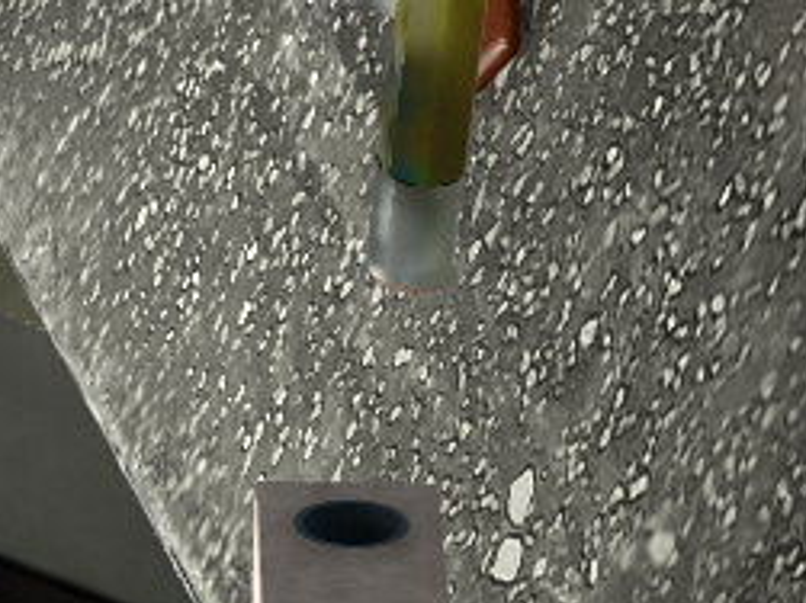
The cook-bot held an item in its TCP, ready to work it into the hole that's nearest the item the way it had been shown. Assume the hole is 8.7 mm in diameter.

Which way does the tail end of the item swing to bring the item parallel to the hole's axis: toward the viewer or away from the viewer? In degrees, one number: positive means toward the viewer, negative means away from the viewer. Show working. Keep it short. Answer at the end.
If it were straight, the item would be seen about 67° from end-on
It's seen about 58° from end-on
Its tail end leans 67 - 58 = 9° toward the viewer, so its leading end points away from the viewer
So: -9
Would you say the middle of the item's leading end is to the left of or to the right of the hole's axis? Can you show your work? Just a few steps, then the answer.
Leading end at [407, 279], hole at [351, 523]
Gap along the axis ≈ 22.7 mm
Pushed straight in, it lands at [399, 518]
Its miss has a component of 47.3 px to the right
Scale that way ≈ 11.38 px/mm
Offset = 47.3 / 11.38 = 4.2 mm
So: Right
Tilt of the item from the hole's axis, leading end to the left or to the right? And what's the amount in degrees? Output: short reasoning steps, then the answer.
Leading end at [407, 279]
20 mm back along its center line: [433, 79]
If it were straight, that would be at [415, 61]
The difference has a component of 18.2 px to the right
At about 11.86 px/mm, that's 18.2 / 11.86 = 1.5 mm
Its tail end leans asin(1.5 / 20) = 4° that way, so its leading end points to the left
So: Left, 4°
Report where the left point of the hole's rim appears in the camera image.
[301, 522]
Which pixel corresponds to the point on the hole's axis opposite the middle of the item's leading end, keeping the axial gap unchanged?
[359, 284]
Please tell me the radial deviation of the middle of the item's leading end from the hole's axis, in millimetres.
4.4 mm
